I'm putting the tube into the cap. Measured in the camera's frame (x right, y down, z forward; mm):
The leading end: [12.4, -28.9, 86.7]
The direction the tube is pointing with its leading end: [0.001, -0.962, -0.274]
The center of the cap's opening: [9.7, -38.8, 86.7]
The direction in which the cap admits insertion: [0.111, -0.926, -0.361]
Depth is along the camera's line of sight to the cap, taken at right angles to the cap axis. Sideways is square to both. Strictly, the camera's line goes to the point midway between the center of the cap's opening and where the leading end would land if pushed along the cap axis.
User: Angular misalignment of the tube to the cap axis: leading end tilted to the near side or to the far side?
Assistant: Far side
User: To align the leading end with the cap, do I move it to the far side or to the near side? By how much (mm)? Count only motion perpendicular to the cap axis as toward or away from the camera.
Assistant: 3.1 mm to the far side
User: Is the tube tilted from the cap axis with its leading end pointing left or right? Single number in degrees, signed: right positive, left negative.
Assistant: -7
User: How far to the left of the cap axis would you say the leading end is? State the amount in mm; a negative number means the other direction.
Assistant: -4.1
